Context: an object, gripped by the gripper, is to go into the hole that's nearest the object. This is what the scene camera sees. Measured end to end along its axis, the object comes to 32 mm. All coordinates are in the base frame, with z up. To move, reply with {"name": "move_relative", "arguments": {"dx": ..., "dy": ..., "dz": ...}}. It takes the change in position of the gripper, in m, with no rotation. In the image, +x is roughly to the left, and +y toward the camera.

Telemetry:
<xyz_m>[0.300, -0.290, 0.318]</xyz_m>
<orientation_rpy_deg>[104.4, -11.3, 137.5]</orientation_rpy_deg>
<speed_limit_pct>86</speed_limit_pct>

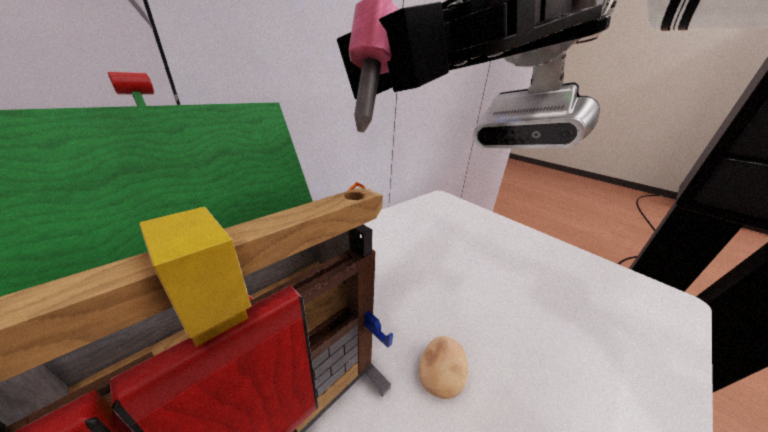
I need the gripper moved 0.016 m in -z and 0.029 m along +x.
{"name": "move_relative", "arguments": {"dx": 0.029, "dy": 0.000, "dz": -0.016}}
